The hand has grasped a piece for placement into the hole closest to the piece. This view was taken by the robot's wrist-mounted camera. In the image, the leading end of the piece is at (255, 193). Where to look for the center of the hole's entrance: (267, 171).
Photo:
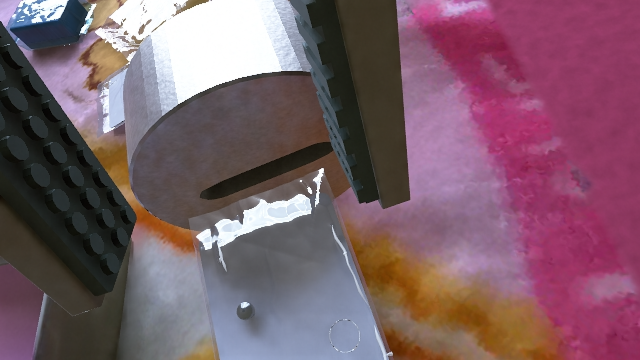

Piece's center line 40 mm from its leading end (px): (297, 352)
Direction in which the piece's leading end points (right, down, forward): [-0.30, -0.86, 0.42]
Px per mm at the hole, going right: 3.7
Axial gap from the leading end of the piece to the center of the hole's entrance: 5.4 mm
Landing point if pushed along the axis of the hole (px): (251, 176)
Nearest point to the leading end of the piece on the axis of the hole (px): (272, 188)
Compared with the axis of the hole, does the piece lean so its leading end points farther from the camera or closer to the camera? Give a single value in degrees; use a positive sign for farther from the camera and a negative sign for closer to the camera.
-5.6
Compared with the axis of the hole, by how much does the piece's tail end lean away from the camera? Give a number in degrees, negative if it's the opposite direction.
5.6
